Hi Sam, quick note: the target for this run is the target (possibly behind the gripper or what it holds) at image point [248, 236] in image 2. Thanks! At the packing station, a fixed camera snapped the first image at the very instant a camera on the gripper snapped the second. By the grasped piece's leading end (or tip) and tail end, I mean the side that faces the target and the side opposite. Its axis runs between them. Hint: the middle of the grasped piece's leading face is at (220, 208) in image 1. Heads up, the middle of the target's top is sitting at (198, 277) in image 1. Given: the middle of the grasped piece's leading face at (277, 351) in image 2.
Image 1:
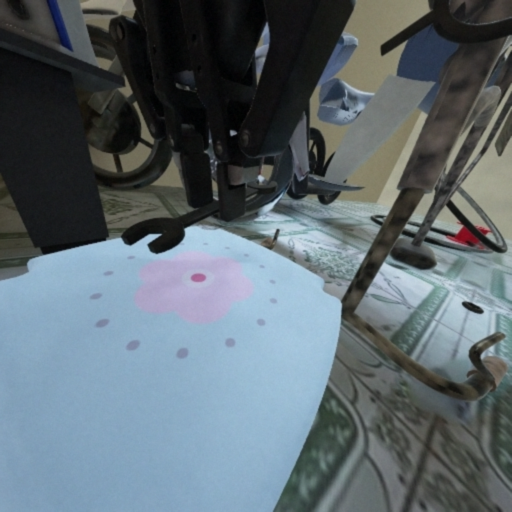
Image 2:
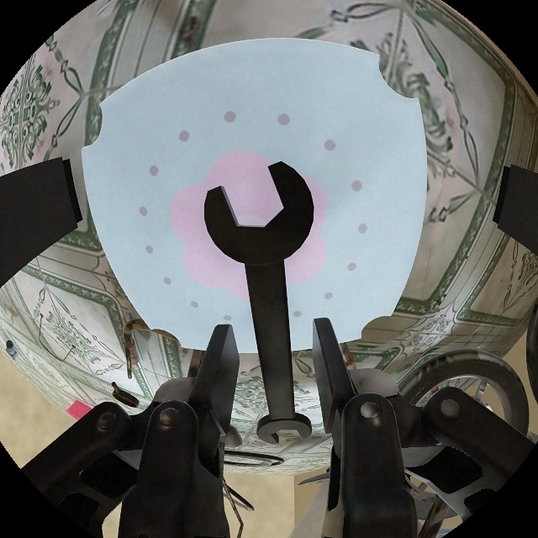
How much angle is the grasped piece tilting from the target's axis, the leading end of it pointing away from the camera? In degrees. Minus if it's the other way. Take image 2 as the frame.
14.8
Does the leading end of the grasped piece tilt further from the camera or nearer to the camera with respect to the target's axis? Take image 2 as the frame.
further
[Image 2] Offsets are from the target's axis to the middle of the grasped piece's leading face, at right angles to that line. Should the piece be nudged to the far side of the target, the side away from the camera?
No
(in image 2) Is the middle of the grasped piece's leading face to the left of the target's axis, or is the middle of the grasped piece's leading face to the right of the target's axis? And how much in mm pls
right, 17 mm
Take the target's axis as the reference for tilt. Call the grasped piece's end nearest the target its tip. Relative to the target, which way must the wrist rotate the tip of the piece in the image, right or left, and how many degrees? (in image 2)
Left, 1.9 degrees
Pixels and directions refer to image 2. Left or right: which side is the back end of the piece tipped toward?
Left
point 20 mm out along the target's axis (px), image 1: (198, 255)
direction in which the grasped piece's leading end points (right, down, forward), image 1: [-0.01, 0.77, 0.64]
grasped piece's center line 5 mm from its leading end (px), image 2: (277, 359)
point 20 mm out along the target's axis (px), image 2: (243, 255)
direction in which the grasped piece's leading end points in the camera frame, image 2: [0.03, -0.29, 0.96]
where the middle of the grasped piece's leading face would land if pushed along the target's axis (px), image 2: (276, 282)
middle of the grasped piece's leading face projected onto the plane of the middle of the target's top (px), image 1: (216, 259)
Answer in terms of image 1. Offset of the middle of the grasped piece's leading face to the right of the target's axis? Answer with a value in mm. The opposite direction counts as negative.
14
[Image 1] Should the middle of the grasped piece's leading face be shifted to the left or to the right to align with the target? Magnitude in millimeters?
left, 14 mm
